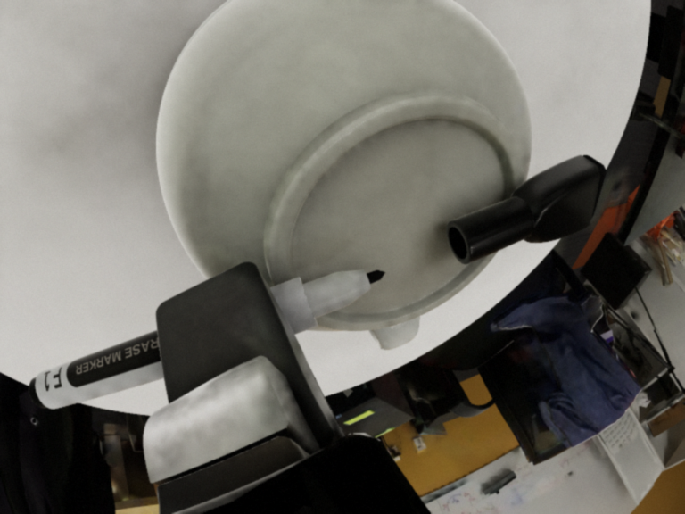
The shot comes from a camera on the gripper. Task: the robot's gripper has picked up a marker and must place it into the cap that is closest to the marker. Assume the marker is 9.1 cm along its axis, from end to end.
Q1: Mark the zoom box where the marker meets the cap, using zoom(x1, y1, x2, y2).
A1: zoom(280, 150, 530, 400)
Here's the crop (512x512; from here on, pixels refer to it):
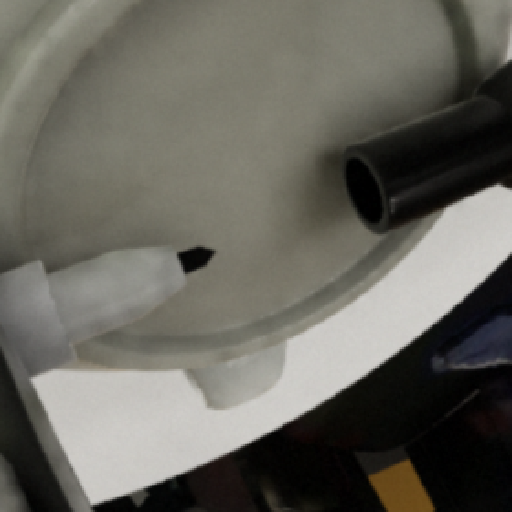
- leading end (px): (216, 250)
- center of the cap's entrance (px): (364, 190)
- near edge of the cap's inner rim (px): (378, 185)
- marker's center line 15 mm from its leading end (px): (68, 306)
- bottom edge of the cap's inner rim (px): (376, 224)
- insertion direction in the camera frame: [0.93, -0.35, 0.10]
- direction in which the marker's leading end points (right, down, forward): [0.93, -0.34, 0.11]
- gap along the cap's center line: 17.7 mm
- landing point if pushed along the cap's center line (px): (373, 187)
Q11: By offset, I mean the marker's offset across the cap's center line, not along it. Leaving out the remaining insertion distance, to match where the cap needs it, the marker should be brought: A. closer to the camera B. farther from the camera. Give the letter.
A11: B
